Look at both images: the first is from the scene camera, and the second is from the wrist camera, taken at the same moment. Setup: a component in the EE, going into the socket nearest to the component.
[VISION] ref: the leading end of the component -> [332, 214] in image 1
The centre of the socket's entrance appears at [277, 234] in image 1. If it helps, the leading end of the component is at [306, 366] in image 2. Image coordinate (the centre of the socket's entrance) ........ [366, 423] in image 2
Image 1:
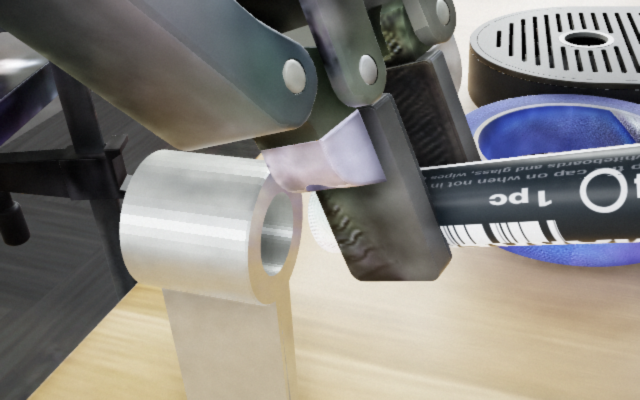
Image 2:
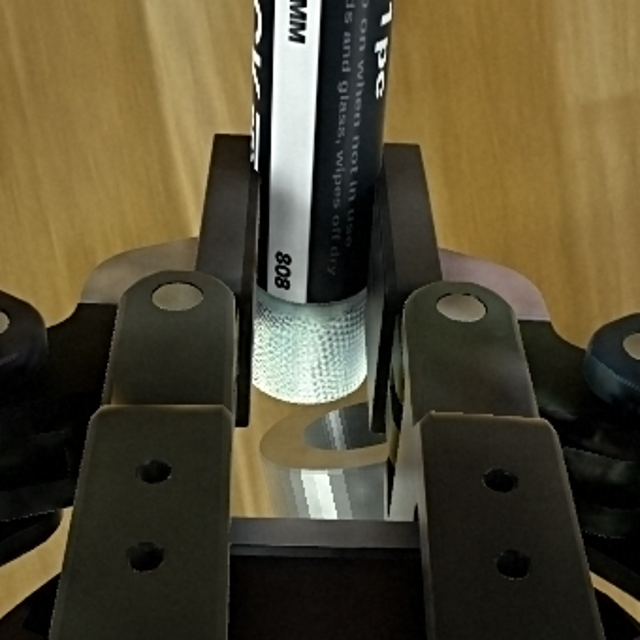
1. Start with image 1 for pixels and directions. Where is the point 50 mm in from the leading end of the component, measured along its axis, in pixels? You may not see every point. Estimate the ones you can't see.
[532, 200]

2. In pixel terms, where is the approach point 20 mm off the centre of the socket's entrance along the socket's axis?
[359, 245]

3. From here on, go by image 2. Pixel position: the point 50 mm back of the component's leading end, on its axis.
[322, 46]

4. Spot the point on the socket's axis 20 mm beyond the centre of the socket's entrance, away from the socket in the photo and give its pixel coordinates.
[340, 298]

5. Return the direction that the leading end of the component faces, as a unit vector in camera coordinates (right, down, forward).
[-0.06, 0.85, 0.53]

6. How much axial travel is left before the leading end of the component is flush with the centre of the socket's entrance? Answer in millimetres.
11.6 mm

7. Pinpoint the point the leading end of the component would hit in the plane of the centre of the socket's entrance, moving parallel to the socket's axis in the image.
[321, 438]

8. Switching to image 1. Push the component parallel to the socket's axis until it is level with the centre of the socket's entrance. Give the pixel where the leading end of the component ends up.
[287, 208]

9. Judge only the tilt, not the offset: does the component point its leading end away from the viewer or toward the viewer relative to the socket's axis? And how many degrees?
away, 24°

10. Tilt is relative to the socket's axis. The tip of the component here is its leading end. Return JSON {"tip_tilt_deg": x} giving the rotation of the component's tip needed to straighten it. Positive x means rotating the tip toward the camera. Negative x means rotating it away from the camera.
{"tip_tilt_deg": 24}

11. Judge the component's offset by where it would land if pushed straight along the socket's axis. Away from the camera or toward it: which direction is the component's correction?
Toward the camera.

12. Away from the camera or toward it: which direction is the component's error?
Away from the camera.

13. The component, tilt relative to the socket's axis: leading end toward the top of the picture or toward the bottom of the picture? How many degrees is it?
down, 8°
